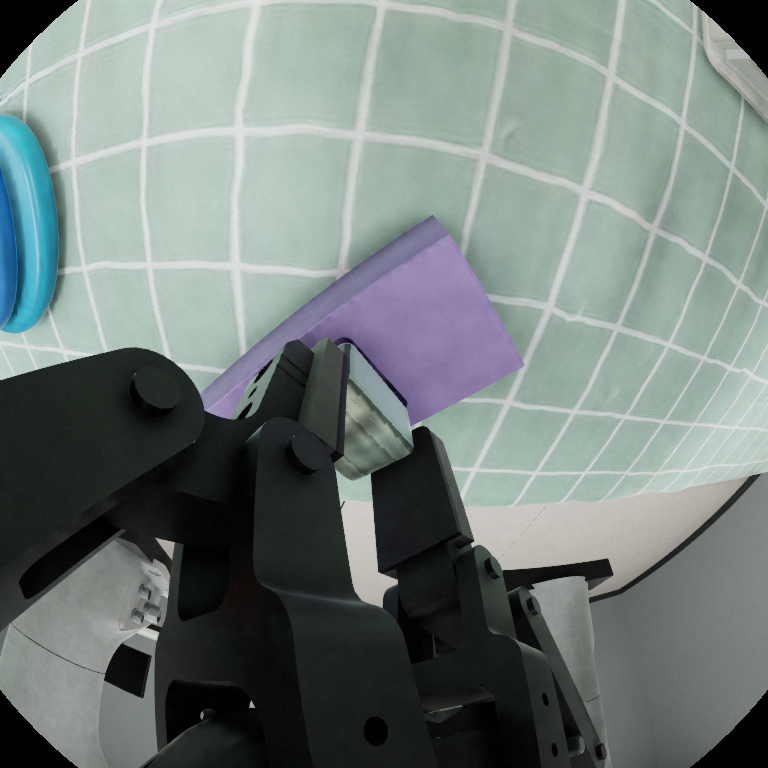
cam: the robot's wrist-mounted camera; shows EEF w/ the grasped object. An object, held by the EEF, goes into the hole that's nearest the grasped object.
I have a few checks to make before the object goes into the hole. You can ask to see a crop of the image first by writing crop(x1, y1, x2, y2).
crop(250, 290, 450, 490)
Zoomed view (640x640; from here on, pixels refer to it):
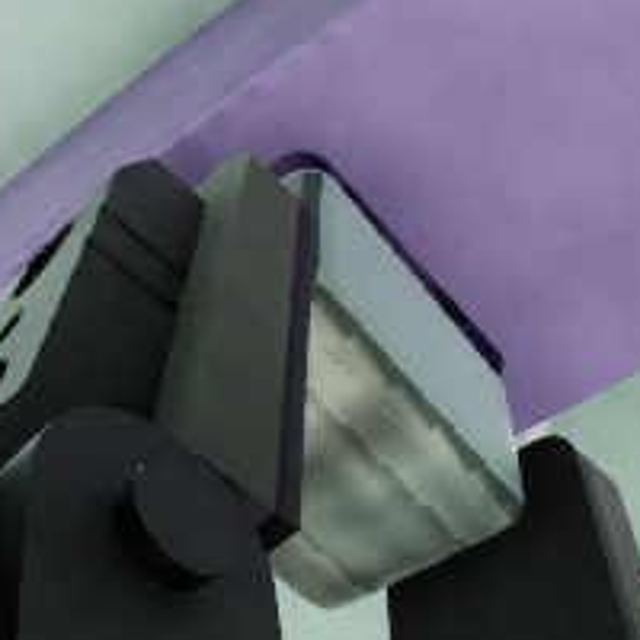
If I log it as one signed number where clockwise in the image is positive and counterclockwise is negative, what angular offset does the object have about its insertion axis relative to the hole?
2°
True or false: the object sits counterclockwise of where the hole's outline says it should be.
False.
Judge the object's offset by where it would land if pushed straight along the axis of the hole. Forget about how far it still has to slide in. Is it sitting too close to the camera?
Yes
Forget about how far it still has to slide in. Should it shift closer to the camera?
No
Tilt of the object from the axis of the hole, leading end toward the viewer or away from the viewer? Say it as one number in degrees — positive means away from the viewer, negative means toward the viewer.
3
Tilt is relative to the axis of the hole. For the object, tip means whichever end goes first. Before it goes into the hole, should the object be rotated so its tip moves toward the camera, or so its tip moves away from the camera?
It should be rotated so its tip moves toward the camera.
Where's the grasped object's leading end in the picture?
(320, 333)
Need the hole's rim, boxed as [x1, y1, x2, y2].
[115, 138, 515, 467]
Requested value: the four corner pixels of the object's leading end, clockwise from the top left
(120, 281), (315, 149), (508, 382), (325, 481)
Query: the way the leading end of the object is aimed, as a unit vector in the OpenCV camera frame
[-0.06, -0.57, 0.82]
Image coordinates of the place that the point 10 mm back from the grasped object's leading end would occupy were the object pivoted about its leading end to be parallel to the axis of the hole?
(311, 408)
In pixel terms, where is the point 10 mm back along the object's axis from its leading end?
(318, 403)
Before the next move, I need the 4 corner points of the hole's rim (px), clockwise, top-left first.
(115, 272), (307, 138), (515, 370), (330, 467)
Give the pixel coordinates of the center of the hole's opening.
(319, 322)
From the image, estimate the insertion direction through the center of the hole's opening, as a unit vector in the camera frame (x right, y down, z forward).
[-0.01, -0.61, 0.79]
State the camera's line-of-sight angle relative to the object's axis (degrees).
36
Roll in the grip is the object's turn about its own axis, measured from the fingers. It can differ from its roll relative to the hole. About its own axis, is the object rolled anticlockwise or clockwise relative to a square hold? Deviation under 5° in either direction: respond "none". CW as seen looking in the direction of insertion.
Clockwise
